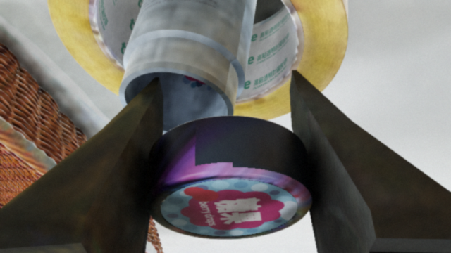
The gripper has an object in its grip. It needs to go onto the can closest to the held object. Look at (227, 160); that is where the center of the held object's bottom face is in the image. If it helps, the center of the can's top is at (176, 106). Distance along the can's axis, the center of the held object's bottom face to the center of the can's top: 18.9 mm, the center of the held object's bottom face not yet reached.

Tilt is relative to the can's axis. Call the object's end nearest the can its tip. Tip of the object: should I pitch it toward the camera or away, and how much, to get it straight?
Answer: Toward, 3°

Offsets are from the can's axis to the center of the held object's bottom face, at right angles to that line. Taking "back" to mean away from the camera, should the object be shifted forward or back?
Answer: back

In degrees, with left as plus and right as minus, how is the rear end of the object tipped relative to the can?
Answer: -9°
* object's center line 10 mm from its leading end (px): (228, 189)
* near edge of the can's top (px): (179, 69)
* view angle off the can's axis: 56°
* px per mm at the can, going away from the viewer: 1.6
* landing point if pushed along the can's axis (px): (235, 112)
